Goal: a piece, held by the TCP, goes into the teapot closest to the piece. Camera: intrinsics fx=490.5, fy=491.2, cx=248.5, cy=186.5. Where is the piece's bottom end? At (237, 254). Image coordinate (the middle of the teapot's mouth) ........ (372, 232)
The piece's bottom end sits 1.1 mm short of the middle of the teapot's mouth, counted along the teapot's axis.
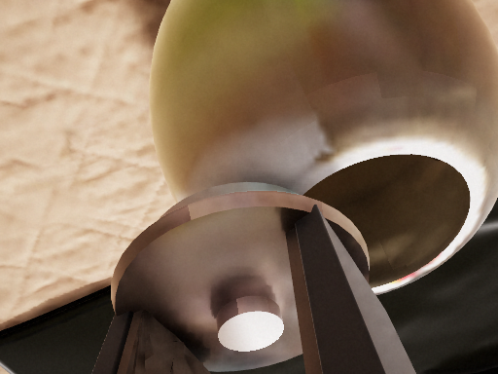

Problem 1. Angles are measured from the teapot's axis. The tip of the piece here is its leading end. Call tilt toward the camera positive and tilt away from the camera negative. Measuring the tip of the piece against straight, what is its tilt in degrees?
-3°
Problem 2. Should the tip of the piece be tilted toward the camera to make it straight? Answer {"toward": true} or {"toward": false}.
{"toward": true}
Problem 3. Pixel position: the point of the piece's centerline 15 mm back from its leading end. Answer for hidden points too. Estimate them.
(249, 319)
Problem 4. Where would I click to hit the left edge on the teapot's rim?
(277, 261)
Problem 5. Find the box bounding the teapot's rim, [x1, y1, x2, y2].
[276, 154, 470, 291]
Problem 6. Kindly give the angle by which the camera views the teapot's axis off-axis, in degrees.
53°
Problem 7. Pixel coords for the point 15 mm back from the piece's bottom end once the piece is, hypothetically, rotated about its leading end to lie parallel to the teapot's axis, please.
(250, 322)
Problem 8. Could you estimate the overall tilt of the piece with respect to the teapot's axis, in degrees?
3°
